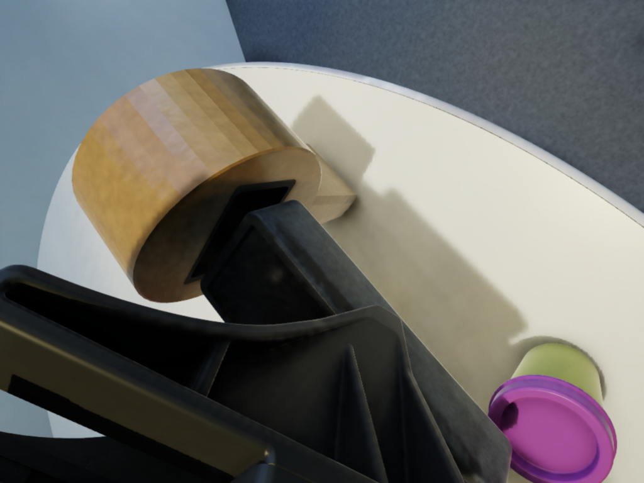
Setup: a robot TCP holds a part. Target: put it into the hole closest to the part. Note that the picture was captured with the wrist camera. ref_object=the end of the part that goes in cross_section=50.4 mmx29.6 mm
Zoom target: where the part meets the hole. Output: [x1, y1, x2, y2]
[70, 70, 350, 350]
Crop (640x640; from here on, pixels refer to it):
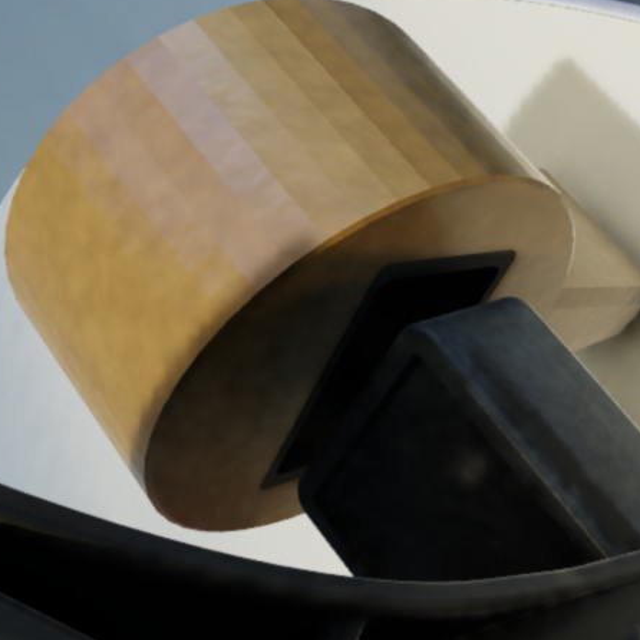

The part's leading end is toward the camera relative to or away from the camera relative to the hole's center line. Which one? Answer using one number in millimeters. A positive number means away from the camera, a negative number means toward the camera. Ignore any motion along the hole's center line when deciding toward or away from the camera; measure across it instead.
-8.3

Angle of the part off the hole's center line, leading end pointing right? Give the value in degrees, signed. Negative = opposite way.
-1

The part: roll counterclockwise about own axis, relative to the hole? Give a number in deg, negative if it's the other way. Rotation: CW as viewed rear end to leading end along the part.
0

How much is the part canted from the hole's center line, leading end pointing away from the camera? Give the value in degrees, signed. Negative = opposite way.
-5
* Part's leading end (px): (400, 388)
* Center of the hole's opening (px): (387, 371)
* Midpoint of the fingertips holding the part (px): (635, 623)
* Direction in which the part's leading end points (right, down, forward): [-0.65, -0.74, 0.19]
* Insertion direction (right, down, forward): [-0.63, -0.72, 0.28]
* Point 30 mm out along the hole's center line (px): (480, 487)
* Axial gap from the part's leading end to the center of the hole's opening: 7.9 mm
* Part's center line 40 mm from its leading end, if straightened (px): (535, 555)
